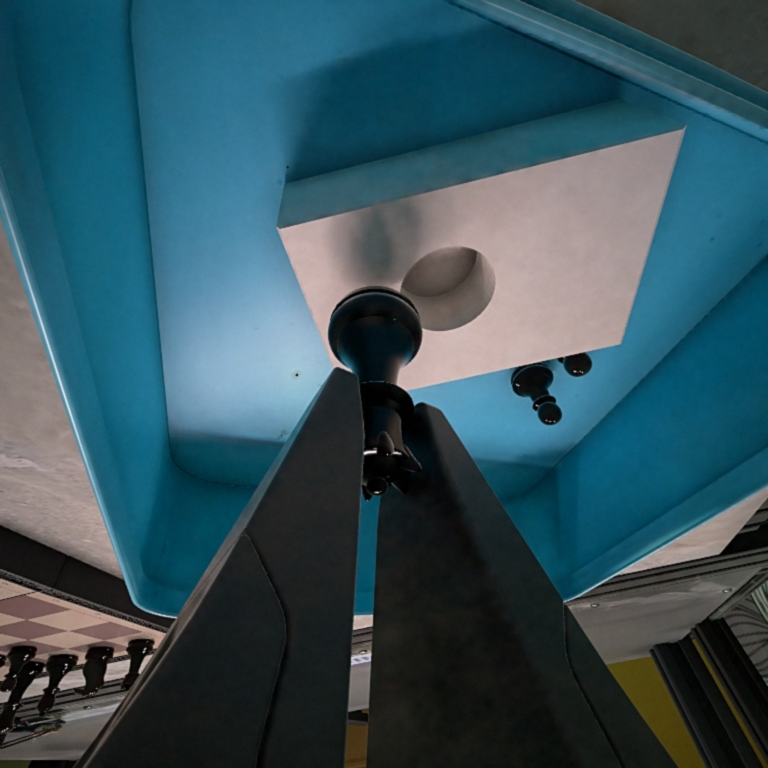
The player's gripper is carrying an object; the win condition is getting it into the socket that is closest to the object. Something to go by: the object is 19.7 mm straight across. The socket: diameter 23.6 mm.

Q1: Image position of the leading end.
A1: (375, 323)

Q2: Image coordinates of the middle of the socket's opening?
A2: (447, 292)

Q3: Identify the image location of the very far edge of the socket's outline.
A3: (455, 328)

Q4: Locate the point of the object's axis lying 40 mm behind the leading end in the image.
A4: (377, 485)

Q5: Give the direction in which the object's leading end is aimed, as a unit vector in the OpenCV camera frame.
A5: [-0.02, -0.70, 0.71]

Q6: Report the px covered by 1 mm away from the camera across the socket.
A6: 3.4

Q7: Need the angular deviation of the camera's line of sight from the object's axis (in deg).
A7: 35.9°

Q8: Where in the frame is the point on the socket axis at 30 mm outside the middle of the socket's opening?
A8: (482, 377)

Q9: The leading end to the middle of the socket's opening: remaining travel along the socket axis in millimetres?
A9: 12.0 mm

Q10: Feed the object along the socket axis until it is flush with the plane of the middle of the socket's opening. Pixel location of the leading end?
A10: (370, 293)

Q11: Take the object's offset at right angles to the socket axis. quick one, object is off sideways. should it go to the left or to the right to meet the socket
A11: to the right

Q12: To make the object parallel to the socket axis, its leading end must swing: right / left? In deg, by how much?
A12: left, 4.7°

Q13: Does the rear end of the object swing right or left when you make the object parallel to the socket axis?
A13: right

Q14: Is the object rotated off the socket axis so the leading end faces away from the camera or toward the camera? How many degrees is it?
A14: away, 1.6°

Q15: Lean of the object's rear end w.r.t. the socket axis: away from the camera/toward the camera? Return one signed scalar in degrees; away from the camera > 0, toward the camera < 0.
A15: -1.6

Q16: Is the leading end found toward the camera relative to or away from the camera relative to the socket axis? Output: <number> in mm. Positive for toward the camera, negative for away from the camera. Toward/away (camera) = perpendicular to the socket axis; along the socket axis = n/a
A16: 6.3

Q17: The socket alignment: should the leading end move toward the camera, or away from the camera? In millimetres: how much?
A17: away, 6.3 mm
